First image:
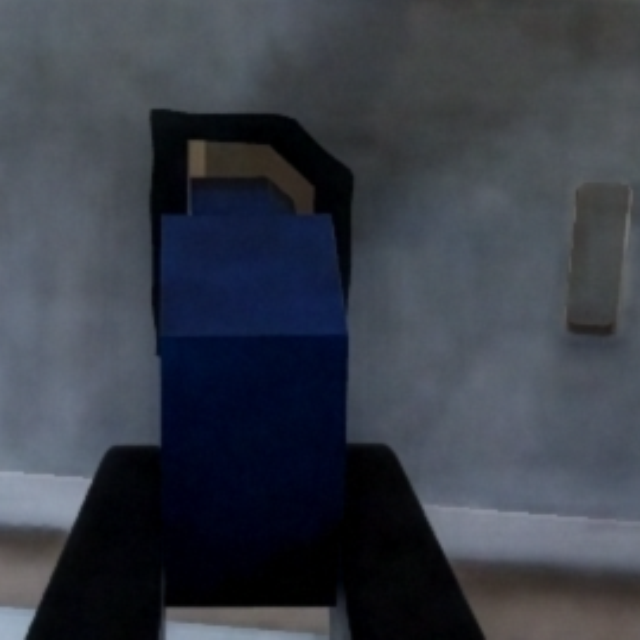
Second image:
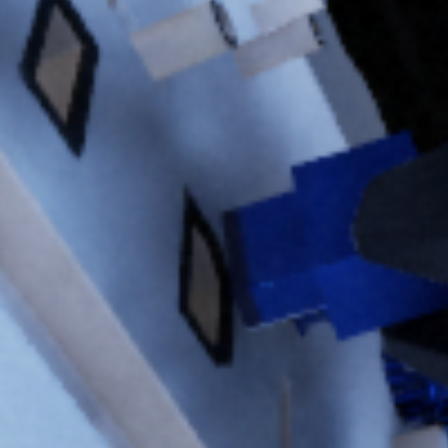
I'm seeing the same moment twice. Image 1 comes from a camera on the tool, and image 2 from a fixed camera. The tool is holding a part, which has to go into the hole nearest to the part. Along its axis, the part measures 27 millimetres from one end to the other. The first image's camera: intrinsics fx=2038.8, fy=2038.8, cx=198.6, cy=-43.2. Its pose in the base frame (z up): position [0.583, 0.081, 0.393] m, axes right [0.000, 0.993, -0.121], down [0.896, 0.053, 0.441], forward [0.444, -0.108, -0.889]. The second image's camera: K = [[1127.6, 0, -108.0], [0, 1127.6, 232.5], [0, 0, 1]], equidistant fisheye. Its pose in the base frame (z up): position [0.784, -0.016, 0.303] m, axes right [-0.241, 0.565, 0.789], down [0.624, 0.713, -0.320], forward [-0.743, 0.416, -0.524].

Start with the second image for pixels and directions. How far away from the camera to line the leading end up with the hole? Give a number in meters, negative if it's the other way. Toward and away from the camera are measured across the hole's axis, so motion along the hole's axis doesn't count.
0.0003
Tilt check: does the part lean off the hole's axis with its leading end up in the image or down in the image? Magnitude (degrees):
Up, 2°
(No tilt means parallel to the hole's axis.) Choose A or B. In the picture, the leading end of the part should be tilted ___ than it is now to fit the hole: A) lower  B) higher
A
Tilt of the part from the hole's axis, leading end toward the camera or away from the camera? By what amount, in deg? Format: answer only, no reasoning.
Toward, 9°
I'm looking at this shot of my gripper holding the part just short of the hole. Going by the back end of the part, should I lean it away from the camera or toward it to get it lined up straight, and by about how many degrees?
Toward the camera, 9°
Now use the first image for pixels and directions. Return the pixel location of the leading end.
(241, 273)
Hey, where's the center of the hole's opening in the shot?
(249, 243)
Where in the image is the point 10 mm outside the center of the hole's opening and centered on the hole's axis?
(236, 319)
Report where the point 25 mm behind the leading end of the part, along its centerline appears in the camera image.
(250, 460)
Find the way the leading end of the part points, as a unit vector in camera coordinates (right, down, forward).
[-0.01, -0.35, 0.94]
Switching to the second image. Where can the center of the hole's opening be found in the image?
(208, 285)
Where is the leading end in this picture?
(235, 275)
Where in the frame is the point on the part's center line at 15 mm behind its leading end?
(348, 240)
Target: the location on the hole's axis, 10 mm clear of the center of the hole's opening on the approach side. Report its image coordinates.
(280, 260)
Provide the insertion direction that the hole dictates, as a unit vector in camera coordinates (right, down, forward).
[-0.79, 0.32, 0.52]
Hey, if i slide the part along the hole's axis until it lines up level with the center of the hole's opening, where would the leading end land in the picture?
(207, 284)
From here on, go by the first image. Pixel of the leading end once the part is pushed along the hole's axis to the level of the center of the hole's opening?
(246, 244)
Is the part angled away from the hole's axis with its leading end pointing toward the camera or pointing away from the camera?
Away
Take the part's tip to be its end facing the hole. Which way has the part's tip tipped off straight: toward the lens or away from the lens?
Away from the lens, by 7°.
